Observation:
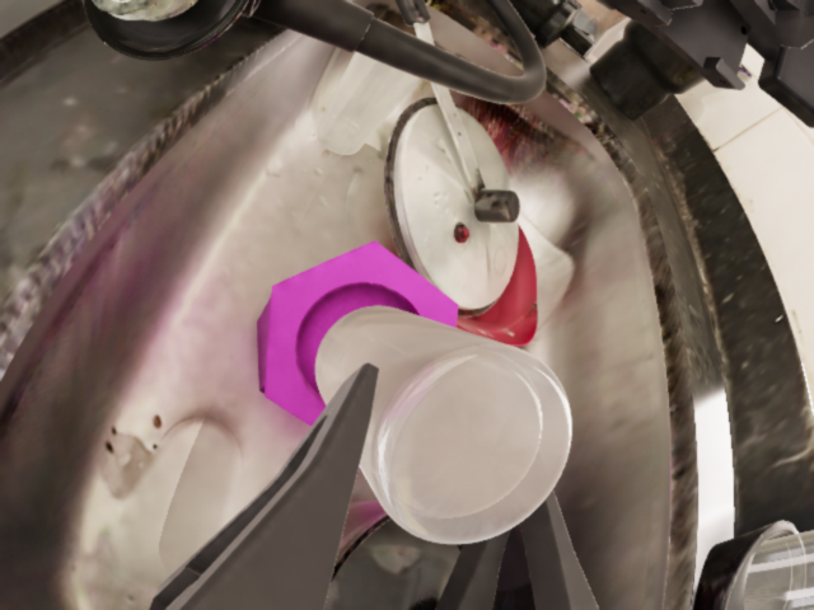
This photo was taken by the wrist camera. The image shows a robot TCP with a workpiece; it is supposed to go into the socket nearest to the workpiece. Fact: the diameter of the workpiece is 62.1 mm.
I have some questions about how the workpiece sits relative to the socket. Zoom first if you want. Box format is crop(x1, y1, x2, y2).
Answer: crop(200, 190, 560, 550)
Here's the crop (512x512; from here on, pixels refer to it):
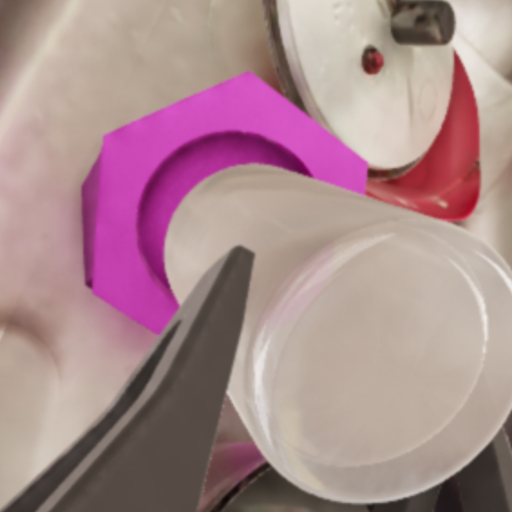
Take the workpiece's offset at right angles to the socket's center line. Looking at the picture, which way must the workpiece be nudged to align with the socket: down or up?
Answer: Up
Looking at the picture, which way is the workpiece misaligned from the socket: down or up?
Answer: Down
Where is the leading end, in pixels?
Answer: [253, 252]
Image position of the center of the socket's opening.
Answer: [232, 227]
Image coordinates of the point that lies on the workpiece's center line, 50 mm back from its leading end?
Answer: [288, 291]
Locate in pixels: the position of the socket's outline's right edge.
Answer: [325, 224]
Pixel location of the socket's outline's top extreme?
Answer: [232, 130]
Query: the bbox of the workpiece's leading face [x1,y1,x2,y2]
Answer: [164, 163, 338, 336]
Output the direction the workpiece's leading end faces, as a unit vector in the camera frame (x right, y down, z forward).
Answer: [-0.25, -0.05, 0.97]
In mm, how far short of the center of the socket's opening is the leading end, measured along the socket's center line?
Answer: Can't tell exactly when looking along the axis: roughly 0 to 13 mm. A look from the side would help.
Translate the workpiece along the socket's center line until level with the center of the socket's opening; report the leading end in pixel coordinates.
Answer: [252, 251]
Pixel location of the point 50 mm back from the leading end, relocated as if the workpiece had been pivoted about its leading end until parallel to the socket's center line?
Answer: [287, 292]
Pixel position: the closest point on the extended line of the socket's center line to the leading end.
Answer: [233, 228]
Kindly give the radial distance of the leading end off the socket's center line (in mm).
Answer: 11 mm
